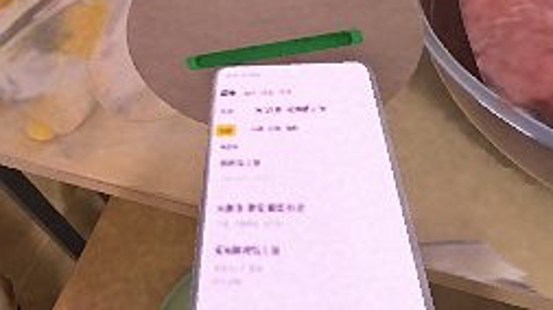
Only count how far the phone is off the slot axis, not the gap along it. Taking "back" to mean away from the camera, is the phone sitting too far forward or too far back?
too far back
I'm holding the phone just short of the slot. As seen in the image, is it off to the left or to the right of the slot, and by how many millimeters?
To the right, 9.4 mm
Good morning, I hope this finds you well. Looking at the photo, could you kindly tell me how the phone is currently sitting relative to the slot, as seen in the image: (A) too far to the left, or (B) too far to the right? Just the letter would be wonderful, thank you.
B
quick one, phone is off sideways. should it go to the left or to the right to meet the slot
to the left
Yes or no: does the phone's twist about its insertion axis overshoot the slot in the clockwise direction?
Yes
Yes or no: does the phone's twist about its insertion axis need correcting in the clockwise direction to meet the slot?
No
